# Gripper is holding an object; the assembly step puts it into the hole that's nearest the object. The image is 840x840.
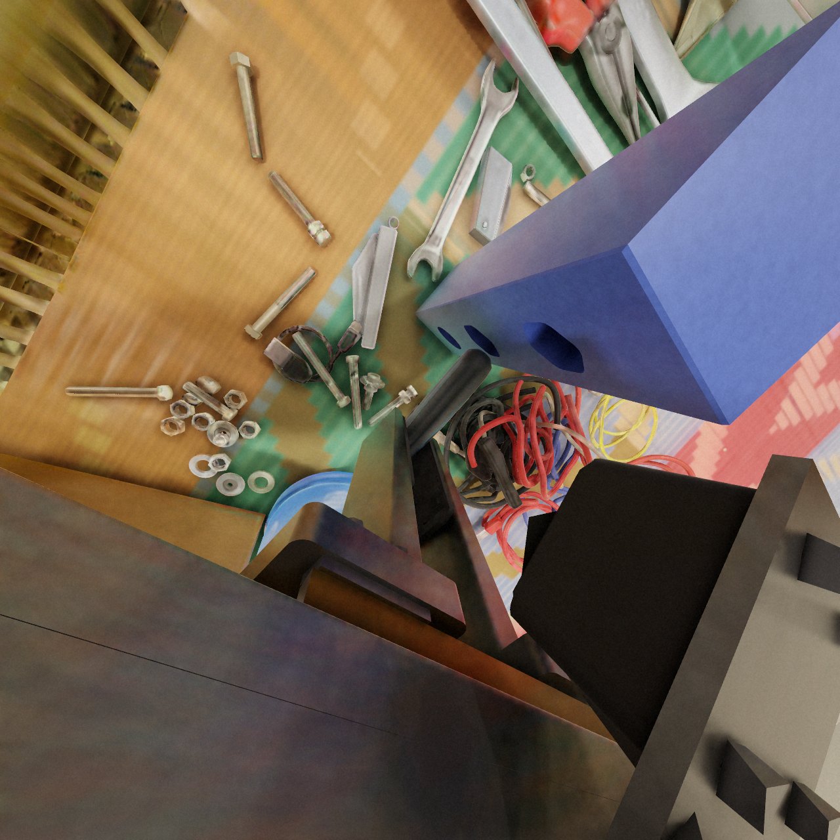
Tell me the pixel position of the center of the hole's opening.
(481, 341)

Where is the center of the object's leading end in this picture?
(484, 354)

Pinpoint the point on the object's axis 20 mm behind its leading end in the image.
(453, 389)

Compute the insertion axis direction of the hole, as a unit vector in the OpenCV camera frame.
[0.67, -0.73, -0.10]

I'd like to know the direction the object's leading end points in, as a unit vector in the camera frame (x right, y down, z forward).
[0.65, -0.76, -0.06]

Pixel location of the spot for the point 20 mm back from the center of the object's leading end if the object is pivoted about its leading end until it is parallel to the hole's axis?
(452, 388)

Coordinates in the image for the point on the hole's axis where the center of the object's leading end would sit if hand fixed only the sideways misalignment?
(475, 348)

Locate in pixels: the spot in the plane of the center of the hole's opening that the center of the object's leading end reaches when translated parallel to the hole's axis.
(491, 346)

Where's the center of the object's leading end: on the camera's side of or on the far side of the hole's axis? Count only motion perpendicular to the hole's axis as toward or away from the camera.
Camera's side

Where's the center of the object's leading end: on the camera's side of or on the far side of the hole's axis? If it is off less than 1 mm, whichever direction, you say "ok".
Camera's side

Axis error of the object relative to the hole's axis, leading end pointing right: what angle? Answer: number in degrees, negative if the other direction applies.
-2

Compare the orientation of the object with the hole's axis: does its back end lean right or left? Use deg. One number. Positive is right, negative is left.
2

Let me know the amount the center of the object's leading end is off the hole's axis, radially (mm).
6.1
